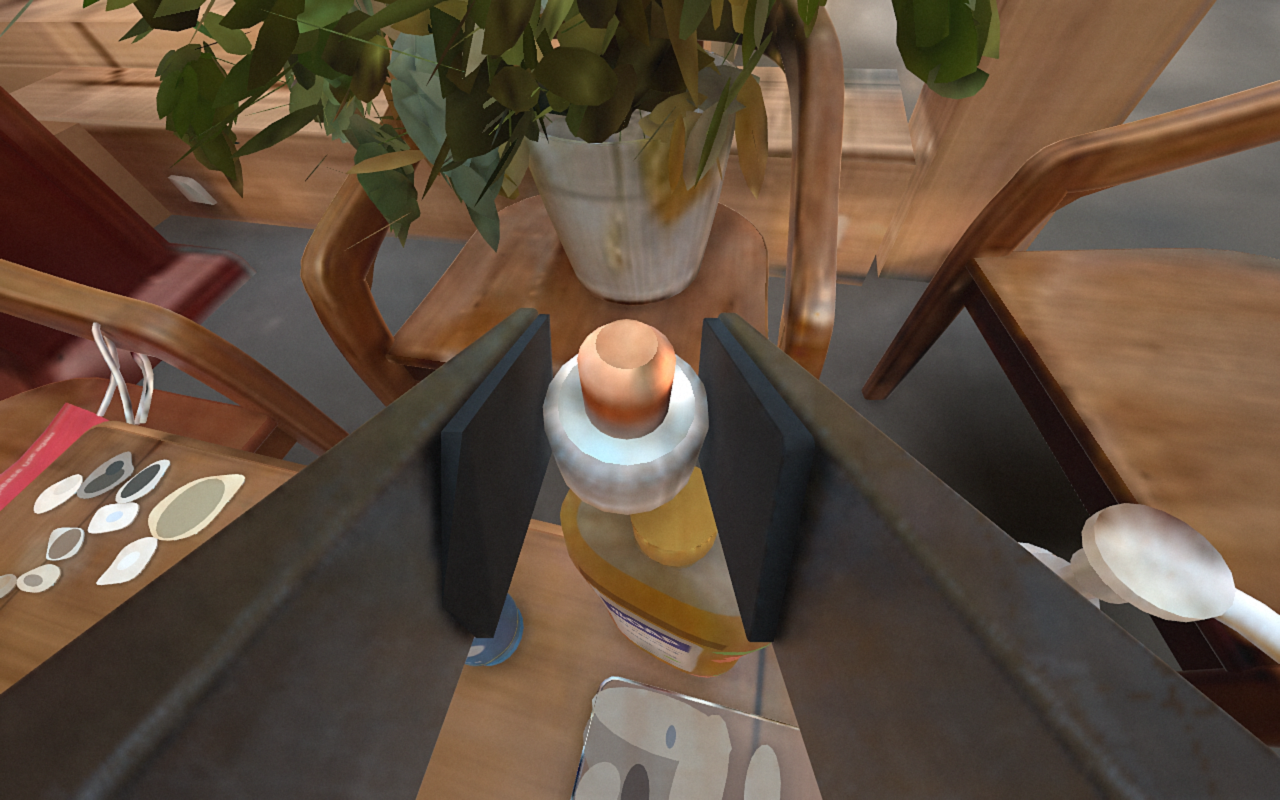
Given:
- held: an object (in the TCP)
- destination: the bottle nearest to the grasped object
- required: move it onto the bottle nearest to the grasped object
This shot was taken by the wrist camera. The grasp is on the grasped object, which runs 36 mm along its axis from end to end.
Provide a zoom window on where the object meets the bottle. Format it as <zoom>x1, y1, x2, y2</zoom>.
<zoom>440, 240, 840, 640</zoom>
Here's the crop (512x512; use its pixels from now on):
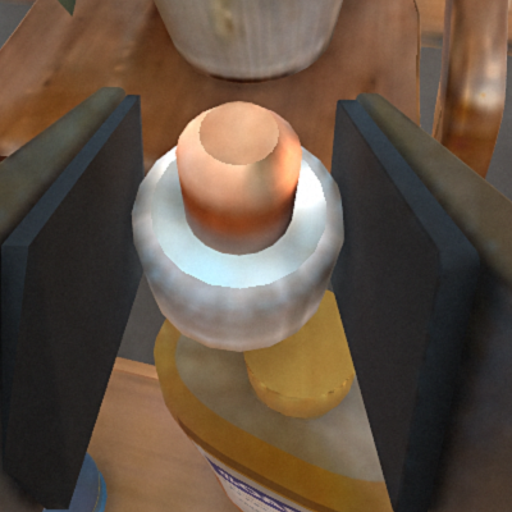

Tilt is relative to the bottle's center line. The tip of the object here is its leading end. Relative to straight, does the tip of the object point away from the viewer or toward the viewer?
away

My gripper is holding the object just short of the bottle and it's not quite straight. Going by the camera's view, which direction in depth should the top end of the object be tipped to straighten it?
Away from the camera

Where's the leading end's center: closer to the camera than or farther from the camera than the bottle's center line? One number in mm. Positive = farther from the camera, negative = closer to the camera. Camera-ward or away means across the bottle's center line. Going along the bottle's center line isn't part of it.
3.3

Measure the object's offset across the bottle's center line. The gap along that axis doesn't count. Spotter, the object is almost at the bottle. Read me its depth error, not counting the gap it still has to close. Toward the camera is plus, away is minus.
-3.3 mm

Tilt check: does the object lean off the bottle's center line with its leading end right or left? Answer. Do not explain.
Left

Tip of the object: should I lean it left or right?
Right.

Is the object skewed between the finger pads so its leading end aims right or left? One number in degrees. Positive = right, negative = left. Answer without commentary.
1
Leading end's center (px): (239, 261)
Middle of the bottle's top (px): (301, 337)
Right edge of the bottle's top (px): (360, 332)
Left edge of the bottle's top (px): (241, 342)
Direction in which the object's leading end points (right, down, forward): [-0.03, 0.50, 0.86]
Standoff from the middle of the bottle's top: 28.7 mm
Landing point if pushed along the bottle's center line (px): (251, 326)
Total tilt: 7 deg
